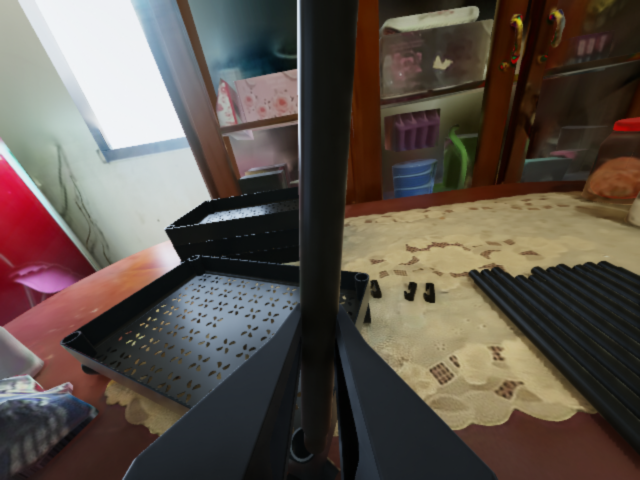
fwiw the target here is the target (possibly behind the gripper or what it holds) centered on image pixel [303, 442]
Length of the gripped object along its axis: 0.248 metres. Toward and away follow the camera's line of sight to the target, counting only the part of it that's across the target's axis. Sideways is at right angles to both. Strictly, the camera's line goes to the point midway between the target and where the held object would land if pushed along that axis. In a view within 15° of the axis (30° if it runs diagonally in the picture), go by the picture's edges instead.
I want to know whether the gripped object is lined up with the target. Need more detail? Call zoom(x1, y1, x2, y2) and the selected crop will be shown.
zoom(260, 370, 370, 480)
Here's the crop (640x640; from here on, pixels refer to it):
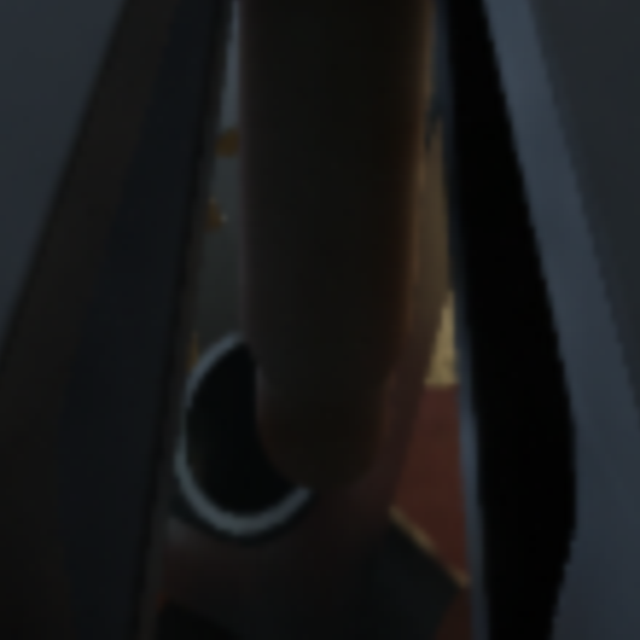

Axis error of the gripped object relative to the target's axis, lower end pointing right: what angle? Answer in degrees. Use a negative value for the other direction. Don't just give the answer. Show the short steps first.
Lower end at [323, 411]
50 mm back along its center line: [333, 62]
If it were straight, that would be at [233, 127]
The difference has a component of 119.0 px right
At about 12.25 px/mm, that's 119.0 / 12.25 = 9.7 mm
Its upper end leans asin(9.7 / 50) = 11° that way, so its lower end points left
Answer: -11

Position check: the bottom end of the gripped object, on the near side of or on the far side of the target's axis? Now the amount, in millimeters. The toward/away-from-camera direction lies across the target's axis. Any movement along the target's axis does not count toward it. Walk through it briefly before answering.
Lower end at [323, 411], target at [253, 423]
Gap along the axis ≈ 7.0 mm
Pushed straight in, it lands at [333, 443]
Its miss has a component of 63.4 px to the near side
Scale that way ≈ 11.36 px/mm
Offset = 63.4 / 11.36 = 5.6 mm
Answer: 5.6 mm to the near side

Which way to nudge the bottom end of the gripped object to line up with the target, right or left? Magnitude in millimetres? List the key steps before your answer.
Lower end at [323, 411], target at [253, 423]
Gap along the axis ≈ 7.0 mm
Pushed straight in, it lands at [333, 443]
Its miss has a component of 71.9 px right
Scale that way ≈ 10.44 px/mm
Offset = 71.9 / 10.44 = 6.9 mm
Answer: 6.9 mm left

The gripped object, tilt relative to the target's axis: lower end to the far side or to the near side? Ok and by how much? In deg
1 degree to the near side

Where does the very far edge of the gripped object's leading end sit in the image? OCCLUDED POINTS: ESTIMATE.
[297, 340]

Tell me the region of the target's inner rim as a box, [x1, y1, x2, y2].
[188, 343, 318, 511]

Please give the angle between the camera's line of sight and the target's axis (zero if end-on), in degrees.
23

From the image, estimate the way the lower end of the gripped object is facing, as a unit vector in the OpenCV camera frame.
[-0.02, 0.93, 0.36]

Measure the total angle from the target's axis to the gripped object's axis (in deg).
11
